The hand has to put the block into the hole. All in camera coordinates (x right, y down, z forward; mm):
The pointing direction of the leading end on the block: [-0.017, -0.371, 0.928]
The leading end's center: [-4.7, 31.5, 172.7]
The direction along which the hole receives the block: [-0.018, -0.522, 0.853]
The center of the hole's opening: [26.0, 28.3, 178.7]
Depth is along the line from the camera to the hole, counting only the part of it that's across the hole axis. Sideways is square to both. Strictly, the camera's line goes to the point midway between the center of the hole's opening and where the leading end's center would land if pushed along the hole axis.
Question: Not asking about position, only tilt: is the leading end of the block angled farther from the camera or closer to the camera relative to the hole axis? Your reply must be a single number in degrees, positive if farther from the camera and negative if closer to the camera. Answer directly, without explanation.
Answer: 10
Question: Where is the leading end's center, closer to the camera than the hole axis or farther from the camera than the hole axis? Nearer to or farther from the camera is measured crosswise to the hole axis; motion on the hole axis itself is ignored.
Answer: closer
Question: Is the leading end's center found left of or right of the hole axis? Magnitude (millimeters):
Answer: left, 30.6 mm
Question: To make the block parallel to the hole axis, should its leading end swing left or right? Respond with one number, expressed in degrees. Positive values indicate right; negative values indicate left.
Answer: 1
